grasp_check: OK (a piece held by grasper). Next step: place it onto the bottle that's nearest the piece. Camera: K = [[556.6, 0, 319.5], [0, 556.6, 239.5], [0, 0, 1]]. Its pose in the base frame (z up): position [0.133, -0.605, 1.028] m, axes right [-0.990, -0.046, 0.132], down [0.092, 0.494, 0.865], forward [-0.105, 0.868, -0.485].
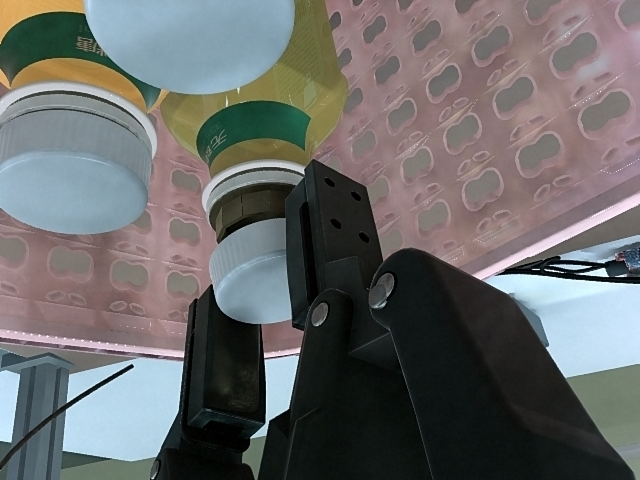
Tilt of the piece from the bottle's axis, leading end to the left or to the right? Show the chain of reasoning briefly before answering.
Leading end at (270, 258)
10 mm back along its center line: (277, 284)
If it were straight, that would be at (273, 287)
The difference has a component of 3.7 px to the right
At about 3.26 px/mm, that's 3.7 / 3.26 = 1.1 mm
Its tail end leans asin(1.1 / 10) = 6° that way, so its leading end points to the left
=> left
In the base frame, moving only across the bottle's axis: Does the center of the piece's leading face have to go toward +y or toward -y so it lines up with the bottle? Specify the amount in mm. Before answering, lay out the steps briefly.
Move to the right ≈ -0.2 mm, along [-1.00, -0.02, 0.00]
Move away from the viewer ≈ 2.7 mm, along [-0.02, 1.00, 0.00]
y: -0.2 × -0.02 + 2.7 × 1.0 = 2.7 mm
=> +y, 2.7 mm
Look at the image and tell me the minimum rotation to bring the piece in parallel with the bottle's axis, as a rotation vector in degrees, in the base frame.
[-9, 6, 0]
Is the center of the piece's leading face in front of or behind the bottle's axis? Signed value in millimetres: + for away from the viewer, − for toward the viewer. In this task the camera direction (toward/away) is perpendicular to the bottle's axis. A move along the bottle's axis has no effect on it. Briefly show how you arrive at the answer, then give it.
Leading end at (270, 258), bottle at (268, 239)
Gap along the axis ≈ 8.8 mm
Pushed straight on, it lands at (268, 234)
Its miss has a component of 4.1 px toward the viewer
Scale that way ≈ 1.52 px/mm
Offset = 4.1 / 1.52 = 2.7 mm
=> -2.7
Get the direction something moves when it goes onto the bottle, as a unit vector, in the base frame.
[0.00, 0.00, -1.00]
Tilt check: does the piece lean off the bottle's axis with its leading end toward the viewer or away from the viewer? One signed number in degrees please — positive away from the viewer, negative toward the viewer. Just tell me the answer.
9
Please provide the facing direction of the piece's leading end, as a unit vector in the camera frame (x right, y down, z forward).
[-0.25, -0.76, 0.60]
